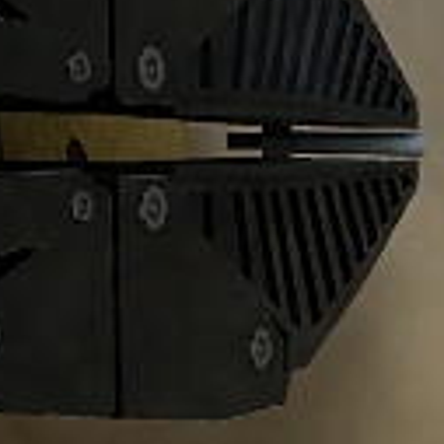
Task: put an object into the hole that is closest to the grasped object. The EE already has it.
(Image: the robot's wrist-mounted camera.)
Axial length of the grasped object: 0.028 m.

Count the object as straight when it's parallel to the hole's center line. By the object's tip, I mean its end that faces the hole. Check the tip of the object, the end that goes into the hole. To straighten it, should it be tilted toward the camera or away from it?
Away from it
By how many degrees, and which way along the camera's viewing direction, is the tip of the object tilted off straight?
7° toward the camera
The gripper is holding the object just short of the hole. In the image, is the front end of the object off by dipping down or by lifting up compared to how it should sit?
up
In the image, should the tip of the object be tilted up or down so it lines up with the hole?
down
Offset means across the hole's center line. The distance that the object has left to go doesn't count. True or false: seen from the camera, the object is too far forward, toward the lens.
True
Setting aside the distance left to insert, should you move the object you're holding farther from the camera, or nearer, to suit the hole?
Farther
